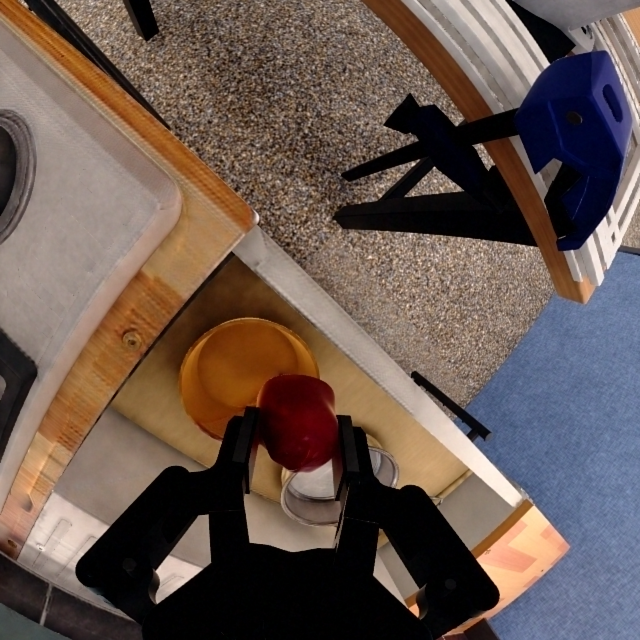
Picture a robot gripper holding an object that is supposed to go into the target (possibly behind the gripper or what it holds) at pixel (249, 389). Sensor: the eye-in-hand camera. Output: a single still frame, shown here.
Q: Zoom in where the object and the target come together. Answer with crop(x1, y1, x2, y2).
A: crop(90, 230, 480, 620)
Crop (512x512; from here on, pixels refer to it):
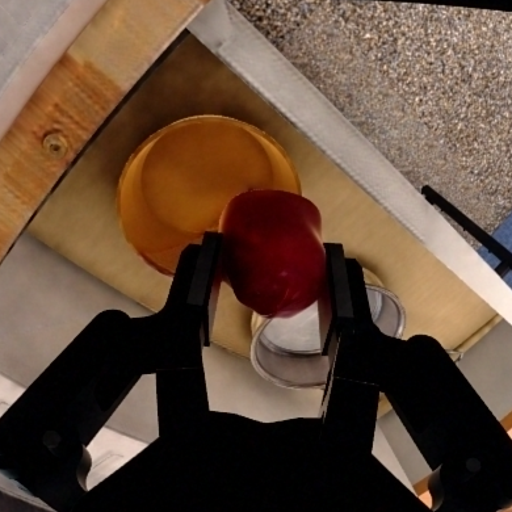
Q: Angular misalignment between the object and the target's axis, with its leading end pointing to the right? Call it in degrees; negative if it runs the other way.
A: 7
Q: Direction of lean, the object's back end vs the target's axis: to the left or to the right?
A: Left
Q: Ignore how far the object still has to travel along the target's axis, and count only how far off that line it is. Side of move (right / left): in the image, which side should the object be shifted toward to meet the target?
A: Left
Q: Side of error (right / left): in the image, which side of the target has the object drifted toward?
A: Right
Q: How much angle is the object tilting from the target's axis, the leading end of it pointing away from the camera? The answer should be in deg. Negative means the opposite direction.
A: -9
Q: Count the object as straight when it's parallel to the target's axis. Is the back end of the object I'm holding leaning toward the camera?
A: No.
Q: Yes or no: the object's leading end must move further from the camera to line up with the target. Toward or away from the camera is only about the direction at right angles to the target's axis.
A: No
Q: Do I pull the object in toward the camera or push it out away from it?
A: Pull it in toward the camera, 5.0 mm.
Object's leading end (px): x=269, y=227
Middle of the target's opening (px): x=210, y=209
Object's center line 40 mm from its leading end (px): x=281, y=303
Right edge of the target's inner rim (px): x=296, y=187
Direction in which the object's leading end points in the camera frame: [-0.16, -0.44, 0.88]
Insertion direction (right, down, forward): [-0.26, -0.27, 0.93]
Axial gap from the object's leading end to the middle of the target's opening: 18.2 mm
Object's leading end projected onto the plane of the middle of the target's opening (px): x=261, y=207
